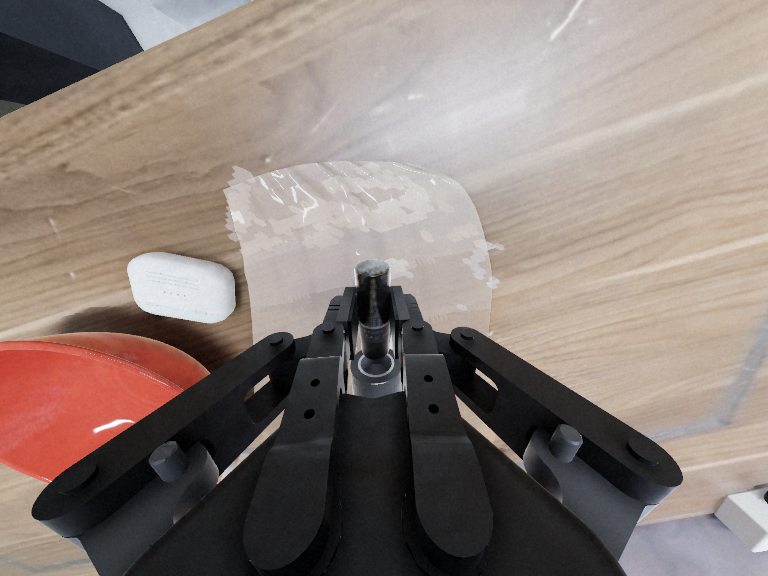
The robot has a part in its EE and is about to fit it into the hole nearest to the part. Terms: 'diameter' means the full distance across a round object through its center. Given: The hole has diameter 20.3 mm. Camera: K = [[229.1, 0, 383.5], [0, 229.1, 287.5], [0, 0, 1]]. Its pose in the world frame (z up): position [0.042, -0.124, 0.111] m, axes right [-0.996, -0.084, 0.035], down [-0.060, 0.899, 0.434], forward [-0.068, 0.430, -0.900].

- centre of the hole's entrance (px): (376, 362)
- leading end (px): (375, 349)
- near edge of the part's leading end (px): (375, 360)
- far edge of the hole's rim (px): (375, 352)
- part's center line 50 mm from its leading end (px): (373, 286)
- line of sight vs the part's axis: 41°
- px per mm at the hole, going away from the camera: 1.1
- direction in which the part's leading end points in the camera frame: [0.00, 0.82, 0.57]
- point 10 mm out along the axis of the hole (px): (375, 350)
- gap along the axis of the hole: 7.6 mm
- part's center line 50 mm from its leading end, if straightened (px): (372, 279)
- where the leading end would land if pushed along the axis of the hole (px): (375, 358)

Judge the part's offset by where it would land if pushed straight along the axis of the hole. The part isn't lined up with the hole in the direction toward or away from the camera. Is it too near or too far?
Too far

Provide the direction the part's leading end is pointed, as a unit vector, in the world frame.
[-0.09, 0.98, -0.15]

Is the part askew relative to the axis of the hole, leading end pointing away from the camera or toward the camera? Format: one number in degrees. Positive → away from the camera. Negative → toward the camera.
9

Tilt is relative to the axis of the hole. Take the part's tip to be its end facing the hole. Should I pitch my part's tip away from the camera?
No.

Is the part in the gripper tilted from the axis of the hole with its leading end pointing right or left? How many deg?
0°

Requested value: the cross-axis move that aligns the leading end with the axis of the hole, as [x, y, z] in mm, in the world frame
[-0.2, 0.0, 4.3]

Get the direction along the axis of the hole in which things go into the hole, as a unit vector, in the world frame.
[-0.10, 1.00, 0.00]
